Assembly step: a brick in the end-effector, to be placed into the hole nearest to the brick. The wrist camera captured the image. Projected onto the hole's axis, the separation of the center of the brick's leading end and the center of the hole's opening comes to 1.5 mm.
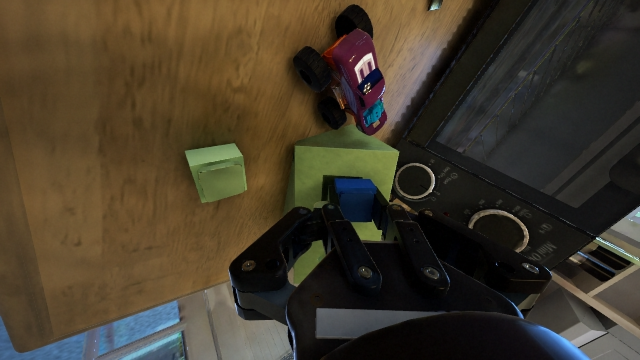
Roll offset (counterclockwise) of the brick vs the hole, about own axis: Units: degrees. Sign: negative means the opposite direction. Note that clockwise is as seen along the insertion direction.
+2

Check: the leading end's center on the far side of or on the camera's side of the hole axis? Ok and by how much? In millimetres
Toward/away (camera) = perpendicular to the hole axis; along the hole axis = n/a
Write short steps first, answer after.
Leading end at [351, 195], hole at [341, 194]
Gap along the axis ≈ 1.5 mm
Pushed straight in, it lands at [350, 194]
Its miss has a component of 2.7 px away from the camera
Scale that way ≈ 0.97 px/mm
Offset = 2.7 / 0.97 = 2.8 mm
=> far side, 2.8 mm

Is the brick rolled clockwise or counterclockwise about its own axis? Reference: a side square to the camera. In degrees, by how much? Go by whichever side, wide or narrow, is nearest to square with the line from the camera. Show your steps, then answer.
Across its leading end, its midline runs from [333, 194] to [368, 195]
Square to the camera, that would run from [334, 200] to [367, 189]
So it's rolled about 23° clockwise
=> clockwise, 23°

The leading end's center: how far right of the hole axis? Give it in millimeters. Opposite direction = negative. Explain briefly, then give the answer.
Leading end at [351, 195], hole at [341, 194]
Gap along the axis ≈ 1.5 mm
Pushed straight in, it lands at [350, 194]
Its miss has a component of 9.4 px right
Scale that way ≈ 1.09 px/mm
Offset = 9.4 / 1.09 = 8.6 mm
=> +8.6

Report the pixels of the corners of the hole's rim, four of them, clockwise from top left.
[322, 174], [362, 177], [357, 211], [320, 210]

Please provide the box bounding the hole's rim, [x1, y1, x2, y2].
[320, 174, 362, 211]

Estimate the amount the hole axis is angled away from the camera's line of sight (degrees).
26°

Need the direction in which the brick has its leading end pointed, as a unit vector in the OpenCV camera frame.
[-0.01, -0.37, 0.93]

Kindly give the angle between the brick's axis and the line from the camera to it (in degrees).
28°

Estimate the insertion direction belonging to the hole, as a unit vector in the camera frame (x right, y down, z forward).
[0.00, -0.37, 0.93]
